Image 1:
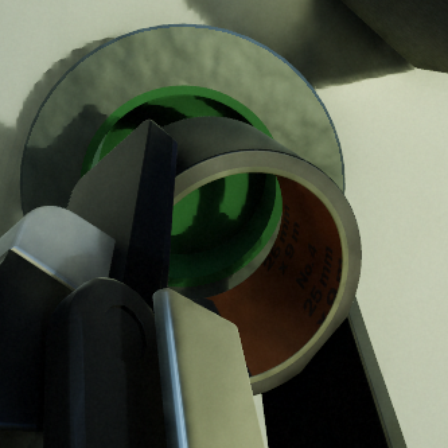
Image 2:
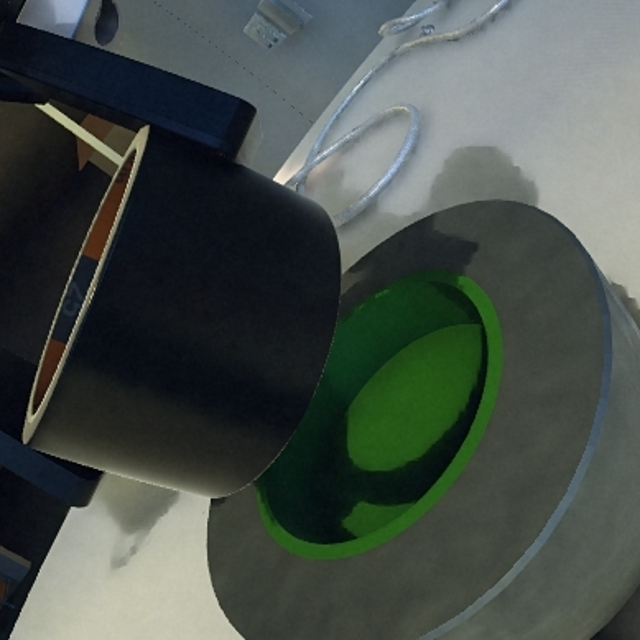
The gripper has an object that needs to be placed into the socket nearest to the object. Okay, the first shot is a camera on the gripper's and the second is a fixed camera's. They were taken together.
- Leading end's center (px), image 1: (202,217)
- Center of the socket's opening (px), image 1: (182,187)
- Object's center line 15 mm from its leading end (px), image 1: (224,250)
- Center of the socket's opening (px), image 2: (362,403)
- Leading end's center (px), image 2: (243,343)
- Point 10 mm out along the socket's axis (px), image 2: (321,375)
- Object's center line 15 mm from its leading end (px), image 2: (148,307)
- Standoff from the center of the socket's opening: 0.026 m
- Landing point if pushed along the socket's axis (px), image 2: (362,422)
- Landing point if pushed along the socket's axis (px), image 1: (197,183)
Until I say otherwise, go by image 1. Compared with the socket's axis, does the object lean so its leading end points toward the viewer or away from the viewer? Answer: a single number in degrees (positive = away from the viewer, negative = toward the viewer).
-5
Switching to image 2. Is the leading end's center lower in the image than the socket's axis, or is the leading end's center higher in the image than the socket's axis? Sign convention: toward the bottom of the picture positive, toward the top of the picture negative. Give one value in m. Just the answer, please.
0.003
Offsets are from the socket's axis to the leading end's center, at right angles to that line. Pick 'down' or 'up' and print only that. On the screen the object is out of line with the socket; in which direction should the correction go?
up
